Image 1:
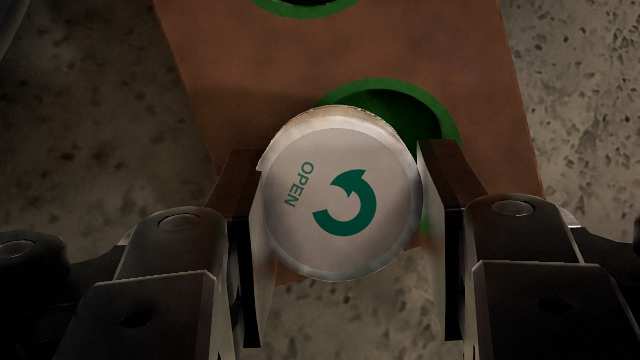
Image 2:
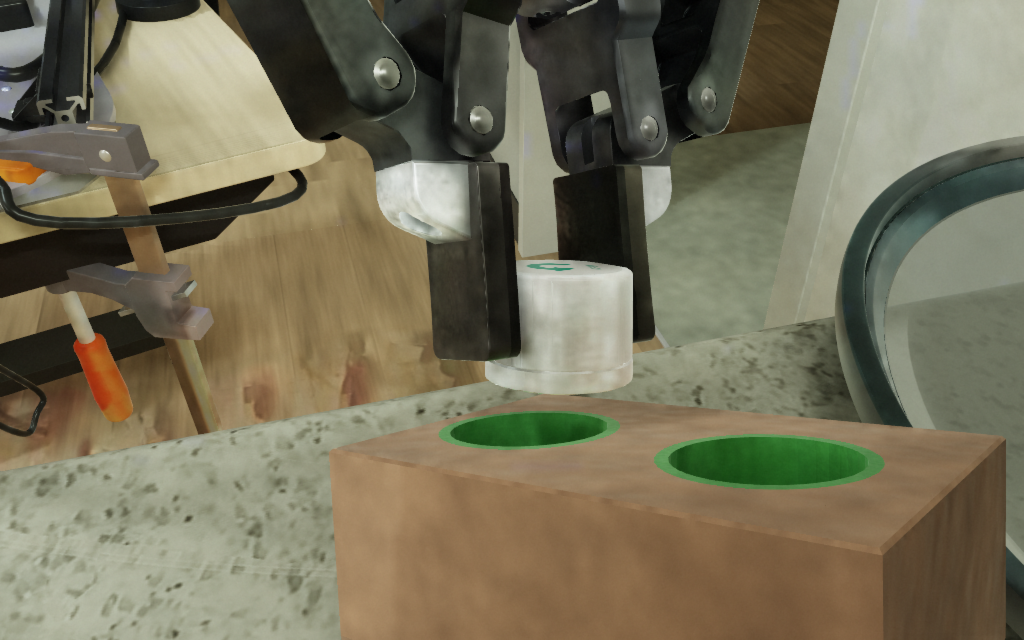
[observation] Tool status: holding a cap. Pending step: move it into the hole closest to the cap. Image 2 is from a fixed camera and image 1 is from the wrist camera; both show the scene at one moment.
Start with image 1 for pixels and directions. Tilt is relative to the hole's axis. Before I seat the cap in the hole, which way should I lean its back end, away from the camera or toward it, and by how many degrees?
Away from the camera, by 6.5 degrees.

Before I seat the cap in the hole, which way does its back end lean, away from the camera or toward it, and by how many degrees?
Toward the camera, by 6.5 degrees.

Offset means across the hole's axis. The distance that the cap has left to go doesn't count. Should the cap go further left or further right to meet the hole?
right

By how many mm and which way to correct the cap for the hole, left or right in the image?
9 mm right

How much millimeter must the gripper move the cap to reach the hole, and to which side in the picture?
9 mm to the right
